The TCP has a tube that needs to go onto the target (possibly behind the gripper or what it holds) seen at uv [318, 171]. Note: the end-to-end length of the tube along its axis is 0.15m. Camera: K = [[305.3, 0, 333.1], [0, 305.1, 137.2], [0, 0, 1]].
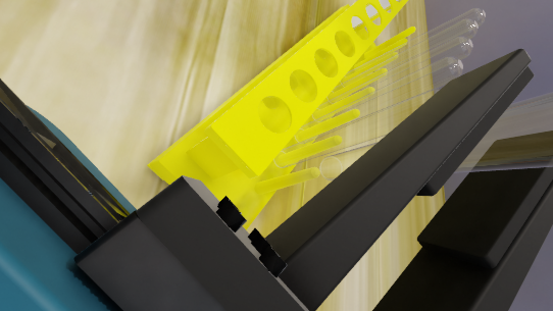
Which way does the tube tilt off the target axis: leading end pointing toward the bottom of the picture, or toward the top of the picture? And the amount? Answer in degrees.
Up, 2 degrees
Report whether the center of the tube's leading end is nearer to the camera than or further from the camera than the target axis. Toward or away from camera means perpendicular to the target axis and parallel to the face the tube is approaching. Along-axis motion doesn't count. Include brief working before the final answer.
Leading end at (331, 168), target at (318, 171)
Gap along the axis ≈ 4.4 mm
Pushed straight on, it lands at (326, 169)
Its miss has a component of 8.5 px further from the camera
Scale that way ≈ 1.22 px/mm
Offset = 8.5 / 1.22 = 7.0 mm
=> Further
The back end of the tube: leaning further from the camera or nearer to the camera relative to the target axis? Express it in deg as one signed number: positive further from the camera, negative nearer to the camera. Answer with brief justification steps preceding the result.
If it were straight, the tube would be seen about 44° from end-on
It's seen about 20° from end-on
Its back end leans 44 - 20 = 24° nearer to the camera, so its leading end points further from the camera
=> -24
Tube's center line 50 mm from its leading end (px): (368, 161)
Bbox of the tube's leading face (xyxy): [319, 156, 342, 180]
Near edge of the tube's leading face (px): (319, 171)
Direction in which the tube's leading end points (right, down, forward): [-0.35, 0.15, 0.92]
